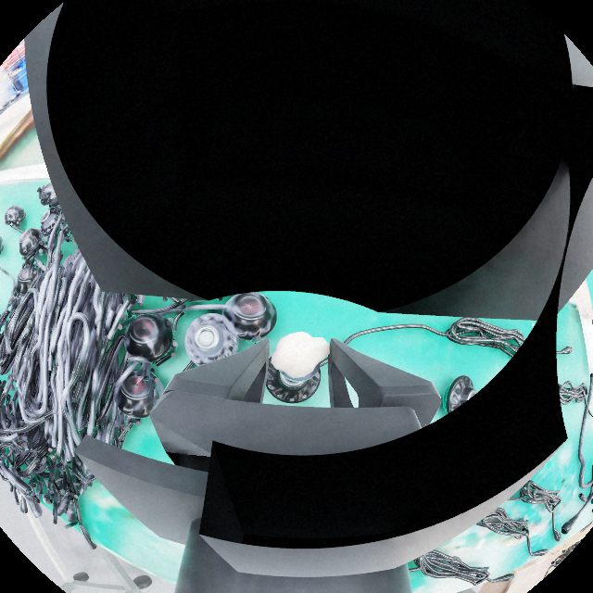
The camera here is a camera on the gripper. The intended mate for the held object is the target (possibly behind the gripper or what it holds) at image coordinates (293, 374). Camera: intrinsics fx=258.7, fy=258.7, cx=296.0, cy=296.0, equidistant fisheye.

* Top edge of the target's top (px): [293, 360]
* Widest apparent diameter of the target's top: 28 px
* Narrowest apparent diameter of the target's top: 27 px
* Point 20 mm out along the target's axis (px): [295, 372]
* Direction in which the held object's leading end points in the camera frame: [-0.02, 0.41, 0.91]
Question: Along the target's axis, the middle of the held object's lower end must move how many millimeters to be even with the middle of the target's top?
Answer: Can't tell exactly when looking along the axis: probably 19 to 38 mm. A side view would help.
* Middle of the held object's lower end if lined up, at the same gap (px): [296, 371]
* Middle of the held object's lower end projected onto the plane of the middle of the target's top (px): [295, 364]
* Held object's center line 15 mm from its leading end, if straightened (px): [300, 356]
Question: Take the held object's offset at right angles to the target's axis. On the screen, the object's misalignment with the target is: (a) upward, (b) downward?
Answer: (a) upward
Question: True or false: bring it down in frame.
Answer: True
